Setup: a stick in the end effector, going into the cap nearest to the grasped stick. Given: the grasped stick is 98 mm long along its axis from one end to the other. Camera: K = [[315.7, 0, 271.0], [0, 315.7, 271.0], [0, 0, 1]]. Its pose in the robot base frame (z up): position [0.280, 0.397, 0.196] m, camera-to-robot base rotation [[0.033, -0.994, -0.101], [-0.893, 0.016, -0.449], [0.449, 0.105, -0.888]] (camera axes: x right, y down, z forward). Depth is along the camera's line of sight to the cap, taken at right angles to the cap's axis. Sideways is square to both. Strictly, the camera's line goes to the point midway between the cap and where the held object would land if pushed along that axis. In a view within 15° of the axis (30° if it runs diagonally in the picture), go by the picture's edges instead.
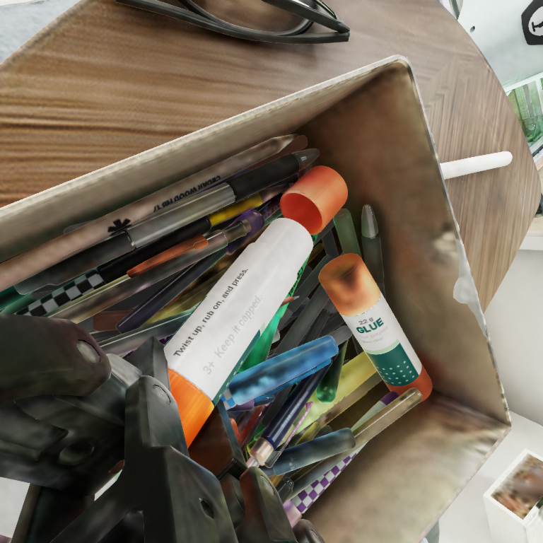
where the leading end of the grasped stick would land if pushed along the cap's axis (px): (307, 219)
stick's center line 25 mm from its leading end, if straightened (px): (258, 272)
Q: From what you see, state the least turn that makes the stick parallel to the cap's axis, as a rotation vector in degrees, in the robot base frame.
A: [-6, -4, -2]
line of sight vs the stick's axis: 50°
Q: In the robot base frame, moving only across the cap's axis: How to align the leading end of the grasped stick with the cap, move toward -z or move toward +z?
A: -z
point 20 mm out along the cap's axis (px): (277, 238)
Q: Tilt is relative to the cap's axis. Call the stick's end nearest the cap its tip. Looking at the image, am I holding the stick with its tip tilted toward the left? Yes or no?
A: Yes
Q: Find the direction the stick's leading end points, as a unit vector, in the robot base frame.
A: [0.64, -0.69, -0.33]
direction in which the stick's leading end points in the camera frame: [0.49, -0.68, 0.54]
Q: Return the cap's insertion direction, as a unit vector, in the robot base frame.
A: [0.63, -0.75, -0.22]
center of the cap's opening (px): (301, 214)
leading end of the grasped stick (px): (290, 238)
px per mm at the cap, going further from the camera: 1.3
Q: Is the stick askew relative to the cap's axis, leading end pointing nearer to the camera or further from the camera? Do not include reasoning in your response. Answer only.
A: further
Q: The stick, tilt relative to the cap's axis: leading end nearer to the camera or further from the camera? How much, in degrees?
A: 5° further
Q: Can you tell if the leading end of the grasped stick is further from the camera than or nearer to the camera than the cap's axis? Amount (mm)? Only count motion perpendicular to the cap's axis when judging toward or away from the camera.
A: 0.1 mm further
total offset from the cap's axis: 4.3 mm
